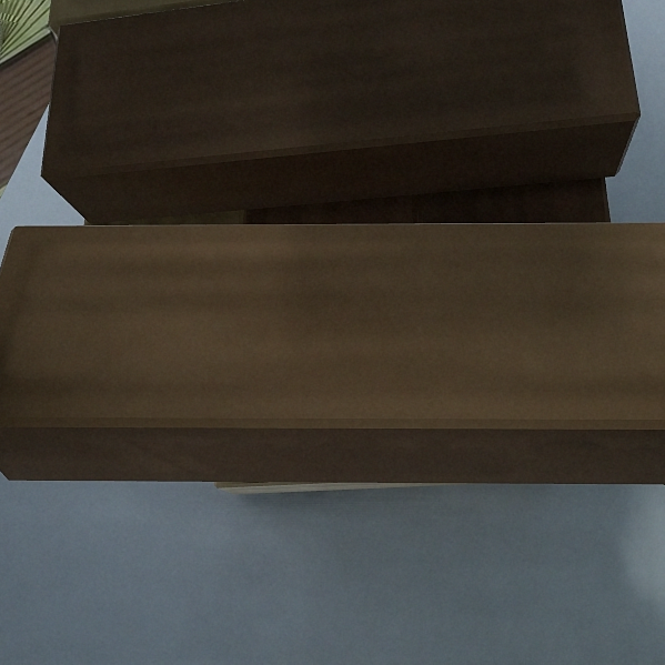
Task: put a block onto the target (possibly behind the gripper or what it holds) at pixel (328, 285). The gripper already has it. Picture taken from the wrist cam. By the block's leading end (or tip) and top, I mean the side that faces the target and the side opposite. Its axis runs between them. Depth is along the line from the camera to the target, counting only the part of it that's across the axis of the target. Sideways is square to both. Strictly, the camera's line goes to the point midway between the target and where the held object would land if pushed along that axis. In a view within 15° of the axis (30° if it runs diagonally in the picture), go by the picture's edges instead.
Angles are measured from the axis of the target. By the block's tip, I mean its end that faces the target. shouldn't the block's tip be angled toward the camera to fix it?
no

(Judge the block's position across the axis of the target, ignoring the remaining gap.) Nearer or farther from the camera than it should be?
nearer

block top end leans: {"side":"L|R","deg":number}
{"side":"R","deg":13.9}
